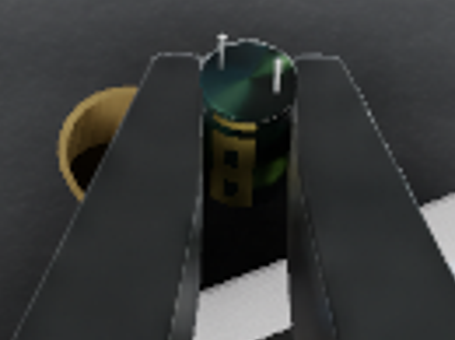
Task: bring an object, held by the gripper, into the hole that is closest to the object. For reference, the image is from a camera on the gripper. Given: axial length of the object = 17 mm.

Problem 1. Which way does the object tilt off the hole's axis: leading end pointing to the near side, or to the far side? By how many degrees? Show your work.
If it were straight, the object would be seen about 25° from end-on
It's seen about 34° from end-on
Its tail end leans 34 - 25 = 9° to the far side, so its leading end points to the near side
Final answer: 9° to the near side
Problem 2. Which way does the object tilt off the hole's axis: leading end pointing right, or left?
Right
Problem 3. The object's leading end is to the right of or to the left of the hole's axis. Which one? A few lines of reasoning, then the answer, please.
Leading end at (244, 170), hole at (131, 154)
Gap along the axis ≈ 4.2 mm
Pushed straight in, it lands at (236, 188)
Its miss has a component of 110.3 px right
Scale that way ≈ 11.35 px/mm
Offset = 110.3 / 11.35 = 9.7 mm
Final answer: Right
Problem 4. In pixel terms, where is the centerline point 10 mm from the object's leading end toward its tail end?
(247, 102)
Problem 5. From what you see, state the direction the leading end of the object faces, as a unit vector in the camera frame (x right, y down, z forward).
[-0.10, 0.57, 0.82]
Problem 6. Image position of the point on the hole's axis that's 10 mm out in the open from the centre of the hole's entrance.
(144, 106)
